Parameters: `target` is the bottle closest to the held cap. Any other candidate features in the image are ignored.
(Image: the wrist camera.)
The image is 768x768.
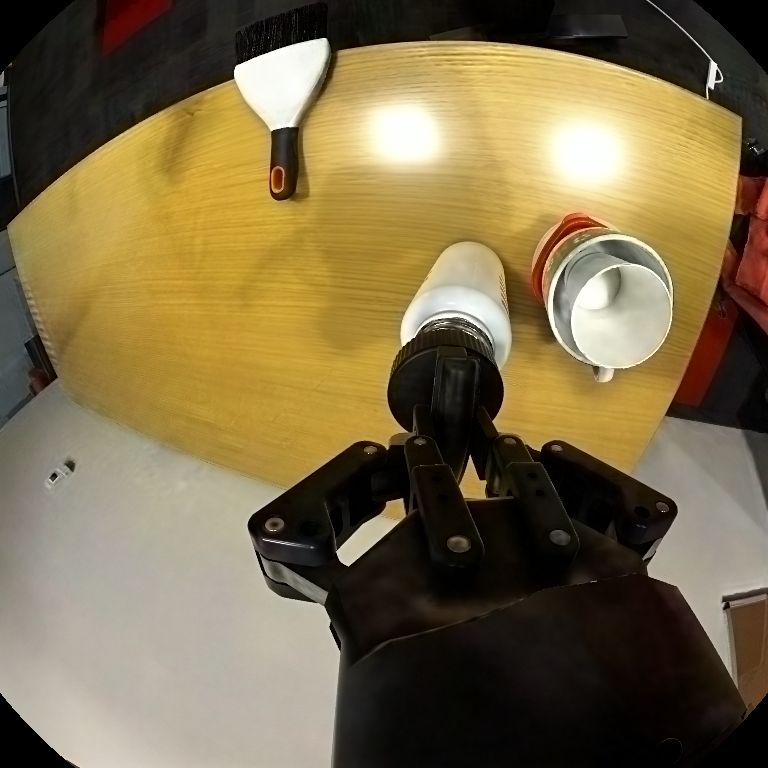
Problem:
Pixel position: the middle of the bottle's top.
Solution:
(450, 364)
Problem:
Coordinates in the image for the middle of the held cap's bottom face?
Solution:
(444, 378)
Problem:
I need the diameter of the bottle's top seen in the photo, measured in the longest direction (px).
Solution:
83
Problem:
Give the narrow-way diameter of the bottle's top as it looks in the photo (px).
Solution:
70
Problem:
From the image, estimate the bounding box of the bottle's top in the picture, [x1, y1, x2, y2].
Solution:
[410, 326, 490, 397]
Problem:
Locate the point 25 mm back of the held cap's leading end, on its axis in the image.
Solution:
(446, 401)
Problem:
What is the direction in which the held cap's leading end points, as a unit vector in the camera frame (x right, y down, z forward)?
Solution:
[0.10, -0.54, 0.84]
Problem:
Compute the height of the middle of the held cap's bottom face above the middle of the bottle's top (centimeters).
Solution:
2.87
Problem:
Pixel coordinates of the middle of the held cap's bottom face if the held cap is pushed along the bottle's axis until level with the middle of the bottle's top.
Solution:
(449, 356)
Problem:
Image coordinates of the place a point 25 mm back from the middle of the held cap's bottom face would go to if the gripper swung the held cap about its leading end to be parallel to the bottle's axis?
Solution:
(437, 402)
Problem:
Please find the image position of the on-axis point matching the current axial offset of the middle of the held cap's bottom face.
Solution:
(444, 387)
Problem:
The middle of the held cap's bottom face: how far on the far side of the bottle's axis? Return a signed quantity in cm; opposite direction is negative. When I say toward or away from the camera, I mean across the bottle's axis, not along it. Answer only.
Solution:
-0.67
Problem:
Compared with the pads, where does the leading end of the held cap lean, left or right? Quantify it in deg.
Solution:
4.1° right
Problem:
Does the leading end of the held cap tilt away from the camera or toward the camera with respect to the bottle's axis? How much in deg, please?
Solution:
3.9° away
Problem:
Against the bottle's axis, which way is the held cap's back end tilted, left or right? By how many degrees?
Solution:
10.4° right
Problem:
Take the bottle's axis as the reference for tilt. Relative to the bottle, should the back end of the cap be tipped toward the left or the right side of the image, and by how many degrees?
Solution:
Toward the left side, 10.4 degrees
